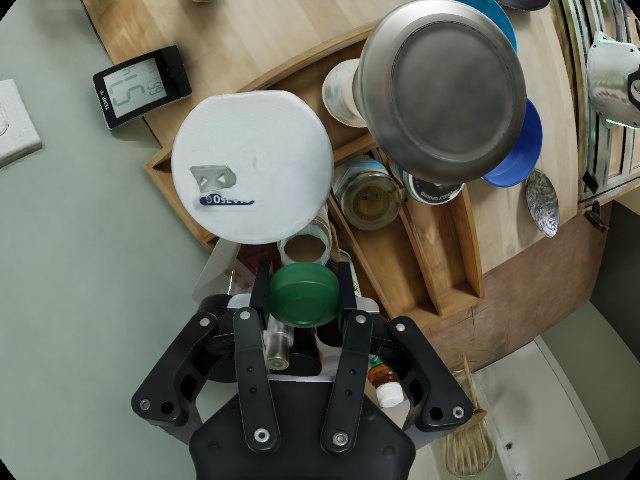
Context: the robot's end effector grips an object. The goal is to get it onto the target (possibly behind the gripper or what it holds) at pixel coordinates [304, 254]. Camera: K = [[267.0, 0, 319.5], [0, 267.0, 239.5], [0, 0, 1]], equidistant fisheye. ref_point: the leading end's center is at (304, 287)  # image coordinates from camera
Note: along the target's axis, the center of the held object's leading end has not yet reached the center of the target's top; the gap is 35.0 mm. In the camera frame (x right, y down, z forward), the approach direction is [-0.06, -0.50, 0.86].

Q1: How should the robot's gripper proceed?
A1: Swing the object's tail end 7° towards the camera, pivoting on its leading end. Then guide it straight on.
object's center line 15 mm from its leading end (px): (304, 307)
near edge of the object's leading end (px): (304, 261)
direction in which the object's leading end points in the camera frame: [-0.05, -0.61, 0.79]
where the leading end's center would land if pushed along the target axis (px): (304, 254)
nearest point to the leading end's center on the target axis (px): (305, 287)
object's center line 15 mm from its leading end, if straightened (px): (304, 304)
